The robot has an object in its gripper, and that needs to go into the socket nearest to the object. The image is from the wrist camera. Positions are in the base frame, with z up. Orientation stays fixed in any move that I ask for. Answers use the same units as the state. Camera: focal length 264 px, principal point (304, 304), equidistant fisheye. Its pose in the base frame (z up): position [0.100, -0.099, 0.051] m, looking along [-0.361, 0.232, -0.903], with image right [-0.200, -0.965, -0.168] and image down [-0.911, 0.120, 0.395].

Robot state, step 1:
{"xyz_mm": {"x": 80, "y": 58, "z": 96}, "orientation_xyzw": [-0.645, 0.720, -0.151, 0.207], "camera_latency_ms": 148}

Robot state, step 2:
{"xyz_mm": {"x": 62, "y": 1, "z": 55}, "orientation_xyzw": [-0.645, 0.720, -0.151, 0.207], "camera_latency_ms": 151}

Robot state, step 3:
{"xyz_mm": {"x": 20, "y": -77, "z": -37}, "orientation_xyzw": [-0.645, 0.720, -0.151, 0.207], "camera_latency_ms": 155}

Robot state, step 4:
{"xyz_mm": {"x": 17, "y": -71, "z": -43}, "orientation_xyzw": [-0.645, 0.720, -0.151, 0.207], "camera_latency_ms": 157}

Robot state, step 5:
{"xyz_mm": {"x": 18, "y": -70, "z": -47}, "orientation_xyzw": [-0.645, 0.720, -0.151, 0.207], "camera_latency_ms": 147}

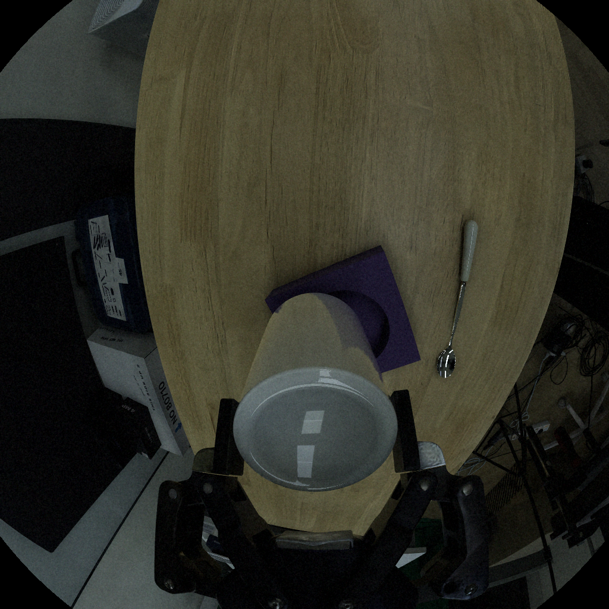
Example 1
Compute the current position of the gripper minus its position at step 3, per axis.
{"x": -2, "y": 7, "z": -10}
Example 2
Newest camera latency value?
147 ms
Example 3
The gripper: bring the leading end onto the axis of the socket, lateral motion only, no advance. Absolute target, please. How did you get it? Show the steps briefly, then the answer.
Now at {"x": 18, "y": -70, "z": -47}
Move by {"x": -11, "y": -23, "z": 0}
x: 18 - 11 = 7
y: -70 - 23 = -93
z: -47 + 0 = -47
=> {"x": 7, "y": -93, "z": -47}
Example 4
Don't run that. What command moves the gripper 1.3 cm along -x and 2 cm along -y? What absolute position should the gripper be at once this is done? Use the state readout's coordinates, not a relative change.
{"x": 5, "y": -90, "z": -47}
